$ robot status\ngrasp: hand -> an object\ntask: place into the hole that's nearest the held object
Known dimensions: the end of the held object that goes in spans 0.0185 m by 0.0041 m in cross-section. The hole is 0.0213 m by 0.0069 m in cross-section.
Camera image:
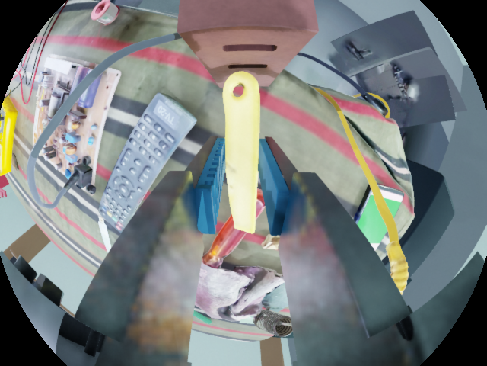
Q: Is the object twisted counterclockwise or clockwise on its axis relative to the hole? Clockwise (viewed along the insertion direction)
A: Counterclockwise
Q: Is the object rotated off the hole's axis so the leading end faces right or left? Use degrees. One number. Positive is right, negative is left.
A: +1
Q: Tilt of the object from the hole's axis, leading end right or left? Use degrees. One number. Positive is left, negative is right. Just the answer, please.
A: -1
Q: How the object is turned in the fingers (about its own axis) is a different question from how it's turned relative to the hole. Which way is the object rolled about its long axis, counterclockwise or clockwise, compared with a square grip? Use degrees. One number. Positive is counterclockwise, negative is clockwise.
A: +22
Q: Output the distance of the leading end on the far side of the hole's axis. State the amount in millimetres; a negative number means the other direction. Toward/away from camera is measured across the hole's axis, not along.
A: -8
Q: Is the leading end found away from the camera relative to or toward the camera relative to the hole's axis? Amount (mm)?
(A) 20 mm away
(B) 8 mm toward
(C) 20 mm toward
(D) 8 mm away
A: B
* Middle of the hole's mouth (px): (247, 66)
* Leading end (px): (240, 71)
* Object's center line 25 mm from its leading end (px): (241, 120)
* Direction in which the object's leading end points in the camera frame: [-0.02, -0.93, -0.37]
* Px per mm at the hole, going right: 1.9
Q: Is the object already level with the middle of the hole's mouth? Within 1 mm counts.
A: No
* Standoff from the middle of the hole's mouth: 5 mm
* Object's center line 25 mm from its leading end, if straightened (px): (242, 120)
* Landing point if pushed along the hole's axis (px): (240, 61)
